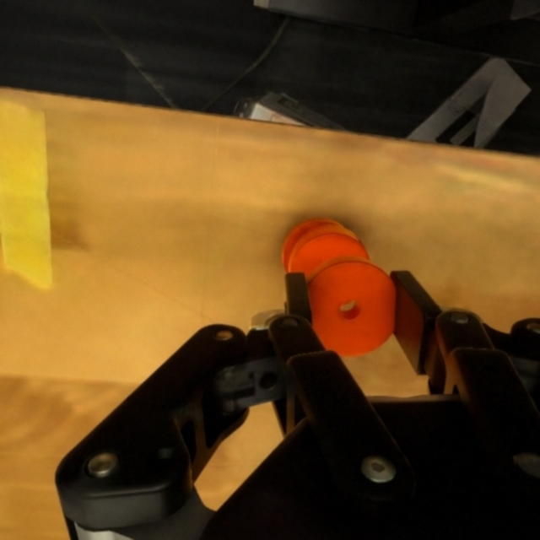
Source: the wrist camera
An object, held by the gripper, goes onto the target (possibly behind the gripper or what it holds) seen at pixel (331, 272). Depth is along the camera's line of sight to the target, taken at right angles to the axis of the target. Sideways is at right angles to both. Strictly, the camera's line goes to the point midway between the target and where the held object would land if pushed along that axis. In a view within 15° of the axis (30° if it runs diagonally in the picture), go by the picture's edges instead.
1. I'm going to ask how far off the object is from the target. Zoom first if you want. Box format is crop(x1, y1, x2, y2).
crop(270, 170, 460, 360)
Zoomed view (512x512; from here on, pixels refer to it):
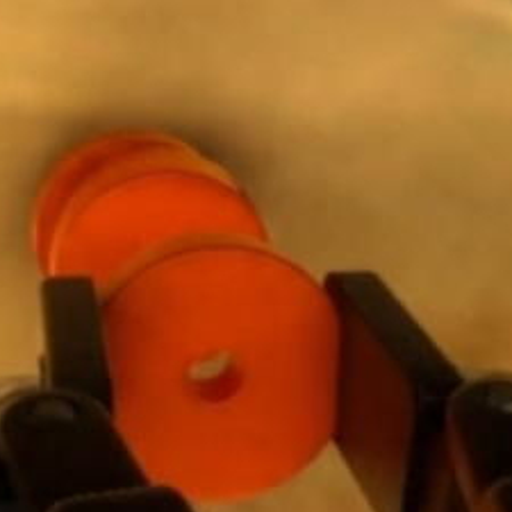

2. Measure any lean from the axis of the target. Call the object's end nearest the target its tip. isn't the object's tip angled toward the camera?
no

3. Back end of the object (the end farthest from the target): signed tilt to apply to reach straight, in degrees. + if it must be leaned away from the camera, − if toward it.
8°

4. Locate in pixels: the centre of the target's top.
[164, 277]

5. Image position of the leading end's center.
[204, 355]

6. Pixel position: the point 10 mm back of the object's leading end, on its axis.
[217, 378]

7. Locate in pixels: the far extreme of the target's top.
[210, 363]

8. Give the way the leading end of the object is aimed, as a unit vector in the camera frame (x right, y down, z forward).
[0.00, -0.24, 0.97]

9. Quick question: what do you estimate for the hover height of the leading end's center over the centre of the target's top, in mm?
32.2 mm

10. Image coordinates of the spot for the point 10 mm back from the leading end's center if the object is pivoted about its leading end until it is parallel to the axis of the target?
[221, 386]

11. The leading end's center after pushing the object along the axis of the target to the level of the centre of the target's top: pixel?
[162, 274]
